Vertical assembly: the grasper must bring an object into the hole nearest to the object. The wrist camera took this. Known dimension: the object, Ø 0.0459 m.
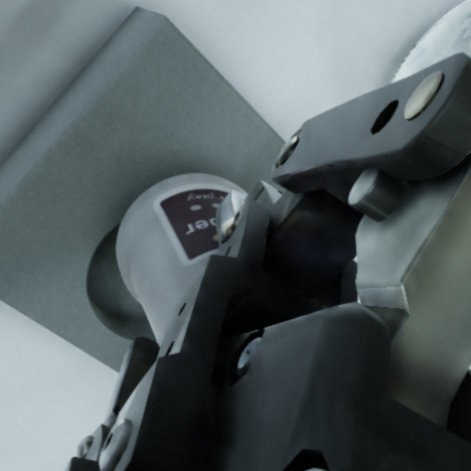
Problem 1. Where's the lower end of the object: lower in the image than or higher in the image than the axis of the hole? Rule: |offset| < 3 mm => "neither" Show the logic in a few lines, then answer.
Leading end at x=191, y=243, hole at x=160, y=277
Gap along the axis ≈ 9.6 mm
Pushed straight in, it lands at x=181, y=232
Its miss has a component of 41.9 px toward the top of the picture
Scale that way ≈ 2.87 px/mm
Offset = 41.9 / 2.87 = 14.6 mm
Answer: higher
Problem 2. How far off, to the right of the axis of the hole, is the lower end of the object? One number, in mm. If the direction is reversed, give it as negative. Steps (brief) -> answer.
Leading end at x=191, y=243, hole at x=160, y=277
Gap along the axis ≈ 9.6 mm
Pushed straight in, it lands at x=181, y=232
Its miss has a component of 23.3 px to the right
Scale that way ≈ 3.07 px/mm
Offset = 23.3 / 3.07 = 7.6 mm
Answer: 7.6
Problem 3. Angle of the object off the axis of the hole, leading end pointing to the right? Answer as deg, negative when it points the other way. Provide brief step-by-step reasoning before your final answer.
Leading end at x=191, y=243
10 mm back along its center line: x=198, y=258
If it were straight, that would be at x=202, y=256
The difference has a component of 3.4 px to the left
At about 3.31 px/mm, that's 3.4 / 3.31 = 1.0 mm
Its back end leans asin(1.0 / 10) = 6° that way, so its leading end points to the right
Answer: 6
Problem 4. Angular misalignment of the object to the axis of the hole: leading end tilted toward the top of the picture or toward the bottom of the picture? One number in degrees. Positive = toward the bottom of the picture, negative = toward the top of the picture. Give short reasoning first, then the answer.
Leading end at x=191, y=243
10 mm back along its center line: x=198, y=258
If it were straight, that would be at x=202, y=256
The difference has a component of 1.4 px toward the bottom of the picture
At about 3.13 px/mm, that's 1.4 / 3.13 = 0.4 mm
Its back end leans asin(0.4 / 10) = 2° that way, so its leading end points toward the top of the picture
Answer: -2
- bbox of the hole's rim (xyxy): [86, 207, 228, 341]
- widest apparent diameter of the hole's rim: 147 px
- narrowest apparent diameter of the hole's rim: 128 px
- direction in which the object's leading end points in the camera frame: [-0.26, -0.44, 0.86]
